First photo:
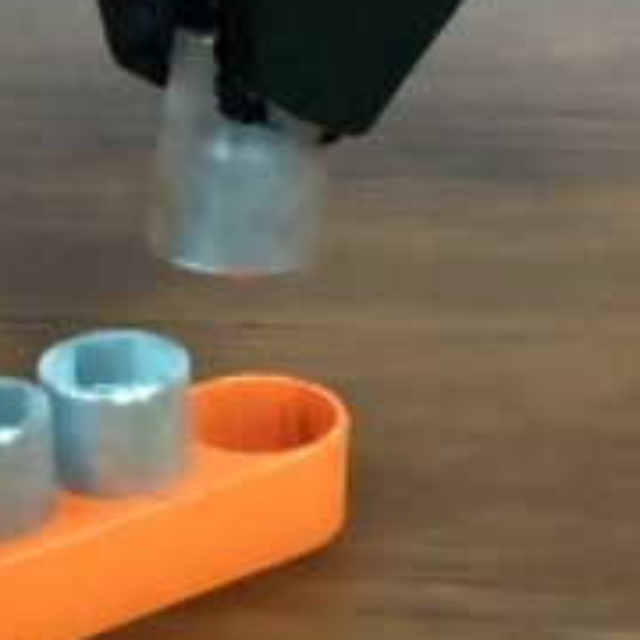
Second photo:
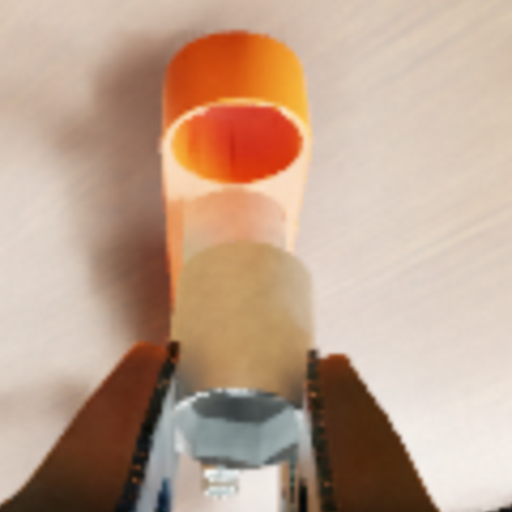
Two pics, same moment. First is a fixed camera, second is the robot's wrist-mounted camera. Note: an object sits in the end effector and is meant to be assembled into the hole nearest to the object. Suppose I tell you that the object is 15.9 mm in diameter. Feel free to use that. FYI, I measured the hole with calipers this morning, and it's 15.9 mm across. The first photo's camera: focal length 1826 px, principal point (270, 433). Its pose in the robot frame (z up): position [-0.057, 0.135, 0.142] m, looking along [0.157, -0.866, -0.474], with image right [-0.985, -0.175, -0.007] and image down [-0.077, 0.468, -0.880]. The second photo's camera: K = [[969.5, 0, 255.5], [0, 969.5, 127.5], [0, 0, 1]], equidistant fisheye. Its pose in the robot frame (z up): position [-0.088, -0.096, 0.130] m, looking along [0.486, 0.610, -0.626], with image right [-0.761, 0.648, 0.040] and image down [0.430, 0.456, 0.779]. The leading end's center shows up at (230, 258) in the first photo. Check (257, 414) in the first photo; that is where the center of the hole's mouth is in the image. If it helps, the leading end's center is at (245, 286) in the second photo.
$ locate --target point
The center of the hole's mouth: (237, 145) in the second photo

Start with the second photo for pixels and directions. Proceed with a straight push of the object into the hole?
No. Swing the object's rear end 3.4° to the right and 13.6° away from the viewer, pivoting on its leading end. Move the object 0.0034 m toward the viewer. Then slide it straight in.
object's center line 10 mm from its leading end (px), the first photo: (243, 153)
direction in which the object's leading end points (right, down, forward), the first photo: [-0.14, 0.95, 0.29]
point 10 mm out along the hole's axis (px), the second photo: (239, 213)
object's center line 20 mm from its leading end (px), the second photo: (239, 428)
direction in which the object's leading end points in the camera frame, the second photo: [0.02, -0.61, 0.79]
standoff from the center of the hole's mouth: 0.0179 m
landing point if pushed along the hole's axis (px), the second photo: (240, 162)
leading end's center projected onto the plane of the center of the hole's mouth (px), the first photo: (233, 426)
